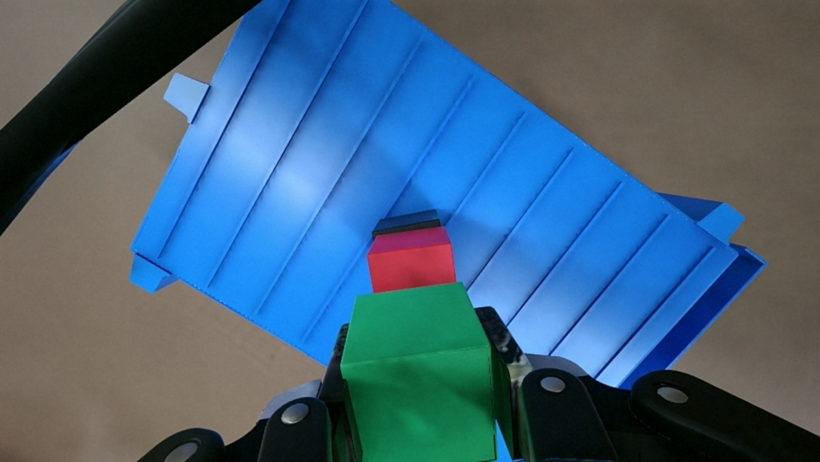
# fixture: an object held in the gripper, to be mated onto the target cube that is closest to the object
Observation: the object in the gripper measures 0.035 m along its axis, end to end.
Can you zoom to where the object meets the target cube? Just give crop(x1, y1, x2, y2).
crop(250, 160, 530, 440)
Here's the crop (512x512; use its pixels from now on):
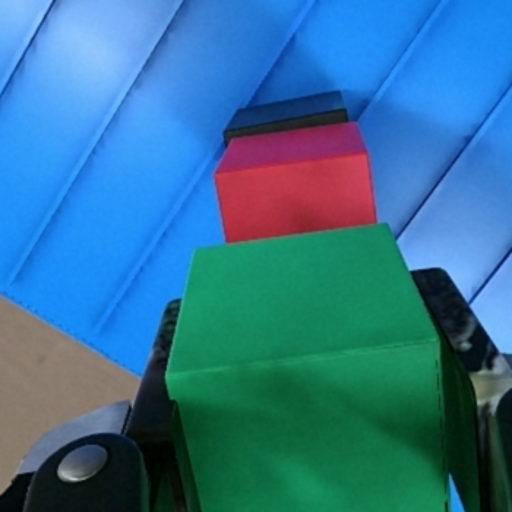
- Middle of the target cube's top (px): (301, 236)
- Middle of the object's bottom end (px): (302, 318)
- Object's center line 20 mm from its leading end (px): (310, 391)
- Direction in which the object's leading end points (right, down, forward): [-0.05, -0.28, 0.96]
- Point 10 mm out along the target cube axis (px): (300, 253)
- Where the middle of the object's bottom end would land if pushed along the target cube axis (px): (303, 257)
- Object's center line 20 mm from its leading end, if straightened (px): (300, 383)
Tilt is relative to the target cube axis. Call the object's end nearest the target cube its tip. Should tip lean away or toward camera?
away
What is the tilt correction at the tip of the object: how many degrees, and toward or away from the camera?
4° away from the camera
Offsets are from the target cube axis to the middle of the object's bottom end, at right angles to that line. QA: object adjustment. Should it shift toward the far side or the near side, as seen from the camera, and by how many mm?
Near side, 5 mm
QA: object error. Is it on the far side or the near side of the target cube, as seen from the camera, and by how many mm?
Far side, 5 mm
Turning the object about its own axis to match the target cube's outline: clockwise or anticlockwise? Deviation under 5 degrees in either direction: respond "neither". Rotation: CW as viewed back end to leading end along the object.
neither
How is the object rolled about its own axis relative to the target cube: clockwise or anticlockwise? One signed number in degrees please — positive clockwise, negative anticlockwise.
1
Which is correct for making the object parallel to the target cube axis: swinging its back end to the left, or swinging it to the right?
Left
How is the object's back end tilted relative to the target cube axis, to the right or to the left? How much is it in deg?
Right, 4 degrees
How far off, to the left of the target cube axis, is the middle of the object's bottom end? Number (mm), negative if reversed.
-1
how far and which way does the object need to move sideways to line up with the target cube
1 mm left
